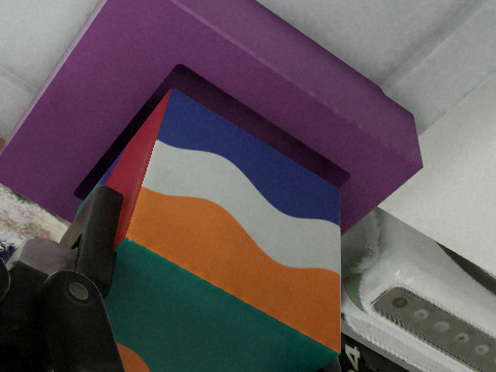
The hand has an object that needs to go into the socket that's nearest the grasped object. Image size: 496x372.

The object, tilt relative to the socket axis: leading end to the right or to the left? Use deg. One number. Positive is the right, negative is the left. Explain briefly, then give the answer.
Leading end at [204, 197]
50 mm back along its center line: [175, 335]
If it were straight, that would be at [180, 333]
The difference has a component of 3.9 px to the left
At about 4.15 px/mm, that's 3.9 / 4.15 = 0.9 mm
Its rear end leans asin(0.9 / 50) = 1° that way, so its leading end points to the right
Answer: 1
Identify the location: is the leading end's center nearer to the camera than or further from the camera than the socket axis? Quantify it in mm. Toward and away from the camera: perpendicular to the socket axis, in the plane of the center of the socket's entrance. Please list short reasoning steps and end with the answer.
Leading end at [204, 197], socket at [207, 185]
Gap along the axis ≈ 9.8 mm
Pushed straight in, it lands at [208, 176]
Its miss has a component of 8.4 px nearer to the camera
Scale that way ≈ 2.51 px/mm
Offset = 8.4 / 2.51 = 3.3 mm
Answer: Nearer, 3.3 mm
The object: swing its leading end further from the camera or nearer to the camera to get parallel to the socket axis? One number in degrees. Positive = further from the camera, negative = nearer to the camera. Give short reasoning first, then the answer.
If it were straight, the object would be seen about 41° from end-on
It's seen about 43° from end-on
Its rear end leans 43 - 41 = 2° further from the camera, so its leading end points nearer to the camera
Answer: 2
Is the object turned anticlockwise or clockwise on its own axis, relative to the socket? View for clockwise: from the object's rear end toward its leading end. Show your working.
Across its leading end, its midline runs from [121, 150] to [282, 242]
Matched to the socket, that would run from [123, 148] to [280, 244]
So it's rolled about 2° anticlockwise
Answer: Anticlockwise
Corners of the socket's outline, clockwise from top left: [178, 61], [353, 175], [230, 285], [71, 194]
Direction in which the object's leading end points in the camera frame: [0.14, -0.59, 0.79]
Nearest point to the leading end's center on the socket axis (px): [203, 206]
